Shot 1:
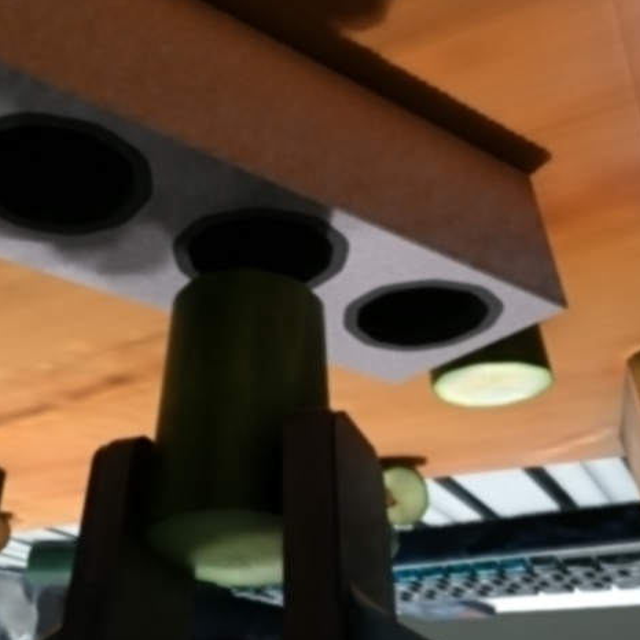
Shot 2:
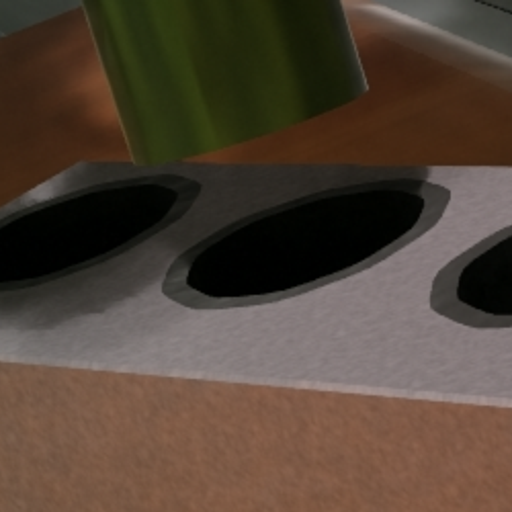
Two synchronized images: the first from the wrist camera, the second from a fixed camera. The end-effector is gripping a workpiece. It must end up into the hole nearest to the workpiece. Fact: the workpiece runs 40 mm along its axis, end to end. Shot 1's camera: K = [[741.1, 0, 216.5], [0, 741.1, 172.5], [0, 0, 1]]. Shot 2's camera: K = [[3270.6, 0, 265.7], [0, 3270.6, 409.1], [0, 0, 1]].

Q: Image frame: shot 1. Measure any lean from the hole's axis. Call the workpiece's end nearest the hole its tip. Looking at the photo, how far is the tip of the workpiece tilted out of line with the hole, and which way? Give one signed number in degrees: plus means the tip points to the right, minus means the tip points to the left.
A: 1.7°
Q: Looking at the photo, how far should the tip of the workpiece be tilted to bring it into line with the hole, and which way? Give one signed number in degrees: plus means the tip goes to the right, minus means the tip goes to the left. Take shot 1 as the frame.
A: -1.7°
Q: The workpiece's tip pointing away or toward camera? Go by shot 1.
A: away
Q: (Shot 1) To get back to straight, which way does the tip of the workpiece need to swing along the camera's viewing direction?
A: Toward the camera
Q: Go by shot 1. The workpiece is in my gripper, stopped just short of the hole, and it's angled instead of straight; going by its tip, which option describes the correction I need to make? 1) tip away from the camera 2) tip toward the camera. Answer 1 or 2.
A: 2
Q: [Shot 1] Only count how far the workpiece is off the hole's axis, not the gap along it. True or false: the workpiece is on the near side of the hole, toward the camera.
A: True
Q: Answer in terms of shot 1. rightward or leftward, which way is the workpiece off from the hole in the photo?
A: leftward
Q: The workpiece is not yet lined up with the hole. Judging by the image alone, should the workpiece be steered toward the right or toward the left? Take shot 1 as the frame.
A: Toward the right
